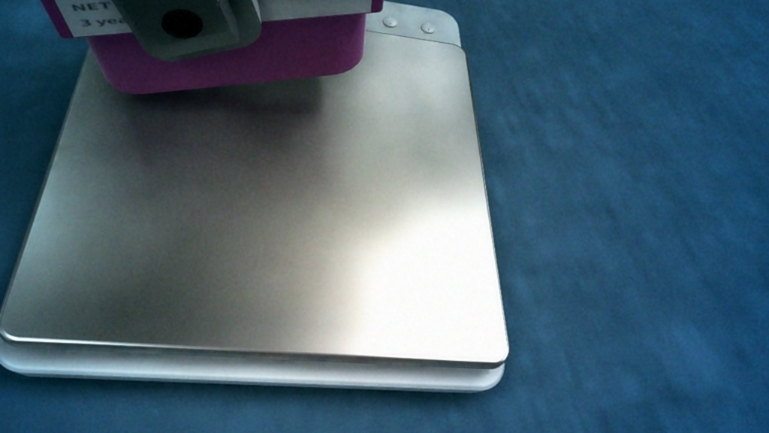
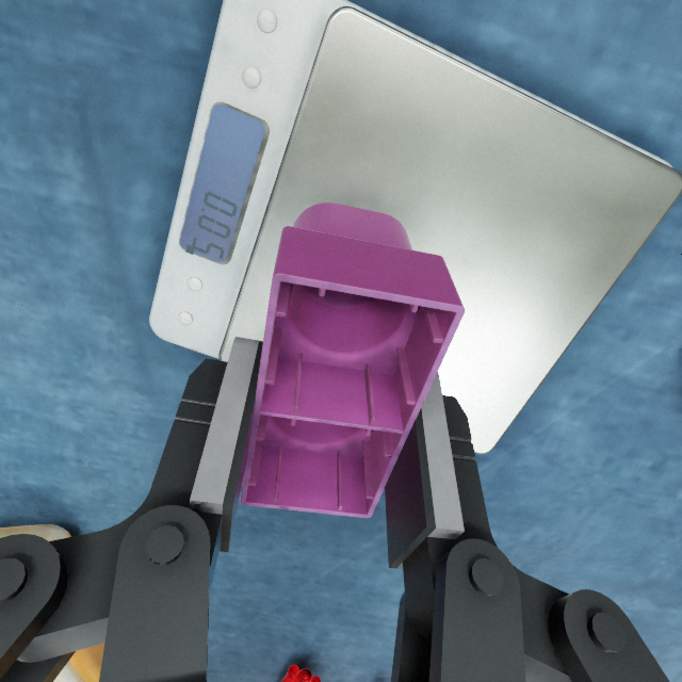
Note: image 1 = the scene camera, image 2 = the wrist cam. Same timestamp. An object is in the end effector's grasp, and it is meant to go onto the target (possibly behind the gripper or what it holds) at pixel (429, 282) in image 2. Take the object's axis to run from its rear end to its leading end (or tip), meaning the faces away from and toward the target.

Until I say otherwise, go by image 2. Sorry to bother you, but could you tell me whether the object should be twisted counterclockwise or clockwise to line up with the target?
Clockwise

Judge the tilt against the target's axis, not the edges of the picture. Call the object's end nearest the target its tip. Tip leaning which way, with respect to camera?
Toward the camera.

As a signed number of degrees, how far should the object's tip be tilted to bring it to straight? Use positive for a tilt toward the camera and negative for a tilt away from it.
-10°

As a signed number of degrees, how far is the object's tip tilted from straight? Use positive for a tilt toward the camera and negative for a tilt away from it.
+10°

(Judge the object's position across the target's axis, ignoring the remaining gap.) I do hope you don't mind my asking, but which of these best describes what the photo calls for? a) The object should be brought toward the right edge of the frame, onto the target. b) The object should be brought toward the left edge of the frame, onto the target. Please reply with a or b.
a
